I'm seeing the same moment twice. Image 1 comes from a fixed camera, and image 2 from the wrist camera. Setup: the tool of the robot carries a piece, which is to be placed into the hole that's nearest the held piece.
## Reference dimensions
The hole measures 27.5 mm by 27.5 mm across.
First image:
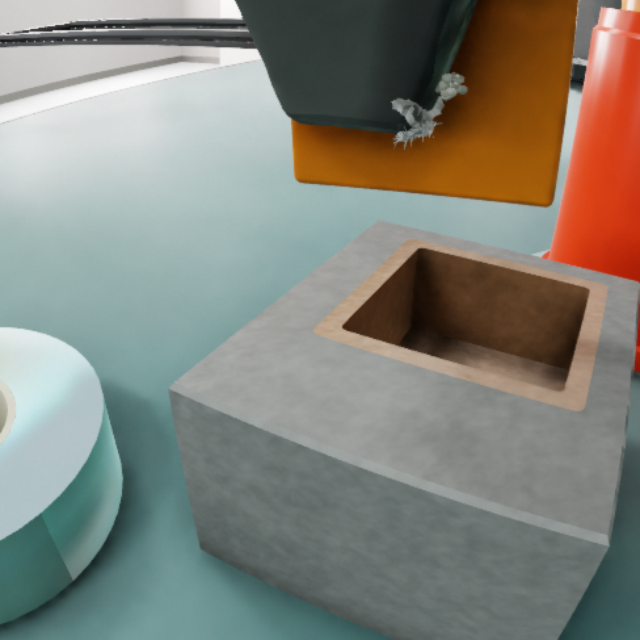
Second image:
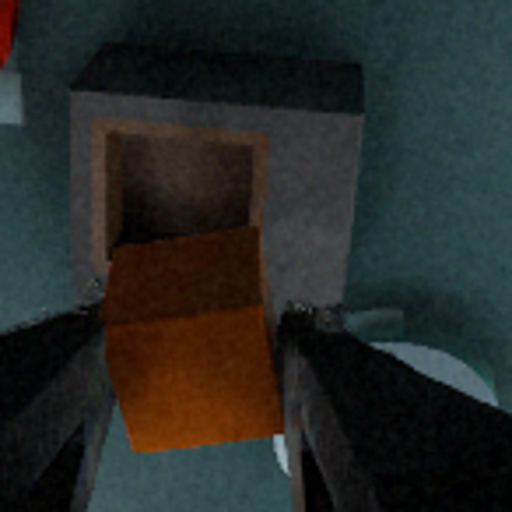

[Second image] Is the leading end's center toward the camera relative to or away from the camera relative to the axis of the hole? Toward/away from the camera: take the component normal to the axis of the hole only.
away
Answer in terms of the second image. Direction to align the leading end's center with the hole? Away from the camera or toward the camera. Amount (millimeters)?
toward, 4.0 mm
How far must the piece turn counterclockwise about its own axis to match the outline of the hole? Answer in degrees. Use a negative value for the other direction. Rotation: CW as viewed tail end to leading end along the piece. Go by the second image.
-13
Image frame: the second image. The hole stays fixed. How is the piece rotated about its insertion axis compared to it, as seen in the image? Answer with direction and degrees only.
counterclockwise 13 degrees
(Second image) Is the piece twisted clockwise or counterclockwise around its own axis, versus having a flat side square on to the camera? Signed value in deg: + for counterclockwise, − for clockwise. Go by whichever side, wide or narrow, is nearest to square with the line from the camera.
14
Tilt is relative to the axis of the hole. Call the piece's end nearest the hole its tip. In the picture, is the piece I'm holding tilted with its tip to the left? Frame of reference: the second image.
Yes
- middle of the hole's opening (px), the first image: (479, 307)
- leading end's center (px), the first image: (435, 150)
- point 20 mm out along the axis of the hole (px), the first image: (500, 161)
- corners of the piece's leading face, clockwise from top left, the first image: (352, 110), (541, 126), (553, 211), (292, 185)
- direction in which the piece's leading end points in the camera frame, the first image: [0.00, 0.85, 0.53]
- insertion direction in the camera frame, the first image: [-0.05, 0.89, 0.45]
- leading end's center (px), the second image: (198, 297)
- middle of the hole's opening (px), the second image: (177, 206)
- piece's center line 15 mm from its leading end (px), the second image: (196, 347)
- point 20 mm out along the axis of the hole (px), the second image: (158, 257)
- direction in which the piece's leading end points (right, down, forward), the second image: [0.00, -0.35, 0.94]
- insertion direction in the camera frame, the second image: [0.12, -0.33, 0.94]
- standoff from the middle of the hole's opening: 21.9 mm
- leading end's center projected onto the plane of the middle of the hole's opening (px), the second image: (215, 238)
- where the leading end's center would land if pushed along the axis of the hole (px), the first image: (417, 321)
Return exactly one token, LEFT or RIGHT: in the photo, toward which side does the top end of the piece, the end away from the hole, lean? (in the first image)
LEFT
